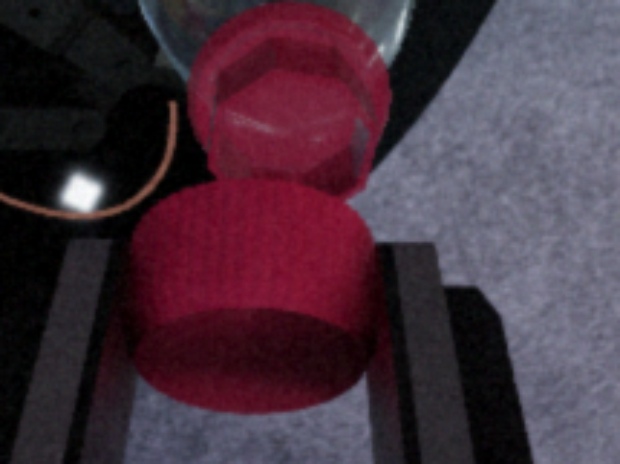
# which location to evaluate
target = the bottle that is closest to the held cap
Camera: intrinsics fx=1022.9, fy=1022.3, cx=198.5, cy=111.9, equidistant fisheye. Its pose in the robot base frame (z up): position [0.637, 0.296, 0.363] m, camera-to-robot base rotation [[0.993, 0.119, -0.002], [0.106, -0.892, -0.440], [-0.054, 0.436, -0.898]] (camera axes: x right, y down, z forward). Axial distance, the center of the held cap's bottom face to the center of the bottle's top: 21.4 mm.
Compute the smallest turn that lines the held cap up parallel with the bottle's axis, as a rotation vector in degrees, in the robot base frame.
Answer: [-22, -2, 0]

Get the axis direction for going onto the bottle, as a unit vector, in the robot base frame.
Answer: [0.00, 0.00, -1.00]

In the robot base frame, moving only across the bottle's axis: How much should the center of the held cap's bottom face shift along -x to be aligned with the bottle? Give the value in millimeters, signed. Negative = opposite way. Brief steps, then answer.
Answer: Move right ≈ 5.5 mm, along [0.99, 0.16, 0.00]
Move farther from the camera ≈ -3.1 mm, along [0.16, -0.99, 0.00]
x: 5.5 × 0.99 + -3.1 × 0.16 = 4.9 mm
Answer: -4.9

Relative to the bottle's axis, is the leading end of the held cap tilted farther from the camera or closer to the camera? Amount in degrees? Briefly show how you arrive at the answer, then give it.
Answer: Leading end at (252, 252)
10 mm back along its center line: (251, 321)
If it were straight, that would be at (252, 299)
The difference has a component of 25.8 px farther from the camera
At about 6.74 px/mm, that's 25.8 / 6.74 = 3.8 mm
Its tail end leans asin(3.8 / 10) = 22° that way, so its leading end points closer to the camera
Answer: closer, 22 degrees

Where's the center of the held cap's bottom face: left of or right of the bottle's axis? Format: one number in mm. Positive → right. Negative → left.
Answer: -5.5

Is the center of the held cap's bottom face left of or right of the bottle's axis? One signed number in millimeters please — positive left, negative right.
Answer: 5.5

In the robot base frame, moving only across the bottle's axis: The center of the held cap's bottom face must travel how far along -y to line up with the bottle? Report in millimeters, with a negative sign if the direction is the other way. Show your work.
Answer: Move right ≈ 5.5 mm, along [0.99, 0.16, 0.00]
Move farther from the camera ≈ -3.1 mm, along [0.16, -0.99, 0.00]
y: 5.5 × 0.16 + -3.1 × -0.99 = 3.9 mm
Answer: -3.9

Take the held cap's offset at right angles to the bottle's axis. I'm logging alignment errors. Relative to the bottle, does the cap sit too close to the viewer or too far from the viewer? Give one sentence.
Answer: It sits too far from the viewer.
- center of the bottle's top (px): (292, 149)
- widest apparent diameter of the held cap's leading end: 243 px
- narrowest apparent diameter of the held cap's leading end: 135 px
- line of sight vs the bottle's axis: 28 degrees
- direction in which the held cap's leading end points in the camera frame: [0.05, -0.75, 0.66]
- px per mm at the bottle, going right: 7.1
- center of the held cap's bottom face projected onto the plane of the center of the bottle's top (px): (254, 169)
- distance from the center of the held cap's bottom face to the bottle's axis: 6.3 mm
